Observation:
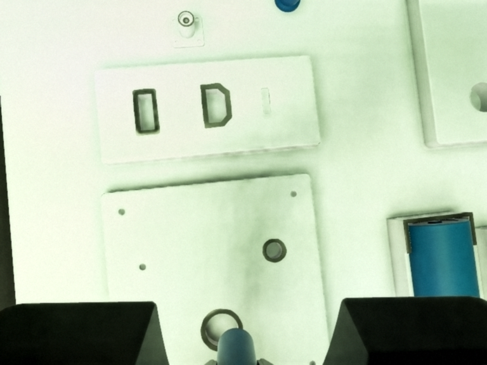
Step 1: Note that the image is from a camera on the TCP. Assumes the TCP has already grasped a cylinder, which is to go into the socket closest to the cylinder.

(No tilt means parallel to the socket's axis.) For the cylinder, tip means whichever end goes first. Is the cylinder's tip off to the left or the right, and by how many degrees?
The right, 4°
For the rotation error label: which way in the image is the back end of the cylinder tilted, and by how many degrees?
Left, 4°
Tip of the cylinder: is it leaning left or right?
Right.
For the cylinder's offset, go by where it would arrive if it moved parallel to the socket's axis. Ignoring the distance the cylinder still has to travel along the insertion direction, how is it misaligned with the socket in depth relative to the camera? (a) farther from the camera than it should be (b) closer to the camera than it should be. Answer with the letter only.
b
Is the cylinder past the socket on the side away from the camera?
No
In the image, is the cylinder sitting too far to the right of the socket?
Yes
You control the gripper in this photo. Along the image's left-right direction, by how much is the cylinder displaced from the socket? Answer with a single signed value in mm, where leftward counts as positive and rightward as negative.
-5.0 mm
